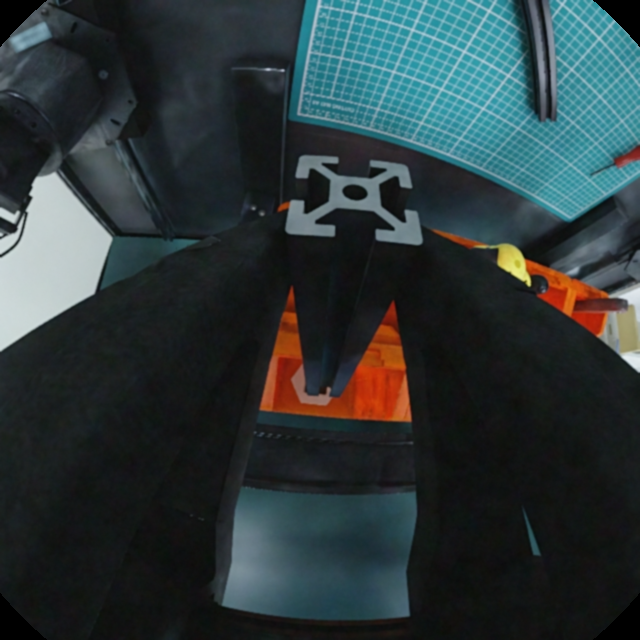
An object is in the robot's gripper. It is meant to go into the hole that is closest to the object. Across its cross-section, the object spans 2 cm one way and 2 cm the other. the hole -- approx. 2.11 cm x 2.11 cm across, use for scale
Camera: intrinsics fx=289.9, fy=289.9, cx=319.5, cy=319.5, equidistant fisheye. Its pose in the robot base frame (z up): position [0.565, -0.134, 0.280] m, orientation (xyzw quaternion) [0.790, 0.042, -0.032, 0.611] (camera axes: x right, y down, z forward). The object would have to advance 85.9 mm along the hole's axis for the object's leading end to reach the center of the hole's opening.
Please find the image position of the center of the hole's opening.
(315, 382)
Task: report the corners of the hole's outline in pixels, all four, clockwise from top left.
(305, 369), (328, 371), (326, 394), (302, 392)
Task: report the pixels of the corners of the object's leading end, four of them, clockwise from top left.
(309, 363), (342, 365), (340, 397), (306, 395)
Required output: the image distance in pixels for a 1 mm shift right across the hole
1.1
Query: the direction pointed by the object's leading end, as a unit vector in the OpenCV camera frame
[-0.02, 0.41, 0.91]
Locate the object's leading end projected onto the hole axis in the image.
(310, 375)
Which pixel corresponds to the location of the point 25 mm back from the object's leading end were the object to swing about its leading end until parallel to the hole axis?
(324, 378)
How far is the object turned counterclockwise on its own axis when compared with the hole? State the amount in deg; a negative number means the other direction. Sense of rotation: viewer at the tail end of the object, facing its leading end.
2
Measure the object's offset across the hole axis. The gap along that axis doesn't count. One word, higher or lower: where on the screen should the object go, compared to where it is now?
higher
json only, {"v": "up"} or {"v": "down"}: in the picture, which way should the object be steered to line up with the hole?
{"v": "up"}
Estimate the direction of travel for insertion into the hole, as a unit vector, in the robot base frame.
[0.05, -1.00, 0.00]
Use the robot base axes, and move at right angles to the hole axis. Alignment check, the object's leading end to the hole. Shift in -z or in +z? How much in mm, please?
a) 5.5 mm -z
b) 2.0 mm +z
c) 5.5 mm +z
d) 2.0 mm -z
d
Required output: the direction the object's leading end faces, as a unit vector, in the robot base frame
[0.02, -0.99, 0.16]
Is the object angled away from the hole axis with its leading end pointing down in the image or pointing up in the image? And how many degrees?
9° down
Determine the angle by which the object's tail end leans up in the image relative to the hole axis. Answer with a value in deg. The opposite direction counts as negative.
9
